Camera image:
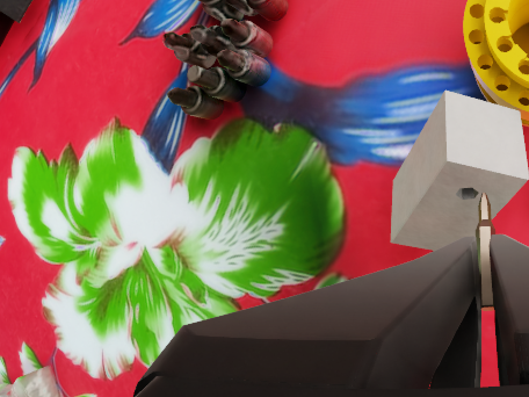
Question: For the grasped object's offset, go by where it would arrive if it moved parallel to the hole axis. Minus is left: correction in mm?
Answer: -4.0 mm
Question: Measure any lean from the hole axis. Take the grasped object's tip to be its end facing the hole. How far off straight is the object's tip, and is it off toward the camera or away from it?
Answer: 7°, toward the camera
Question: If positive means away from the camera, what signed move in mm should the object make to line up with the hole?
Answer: +6.8 mm
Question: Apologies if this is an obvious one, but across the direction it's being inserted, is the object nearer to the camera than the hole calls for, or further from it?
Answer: nearer
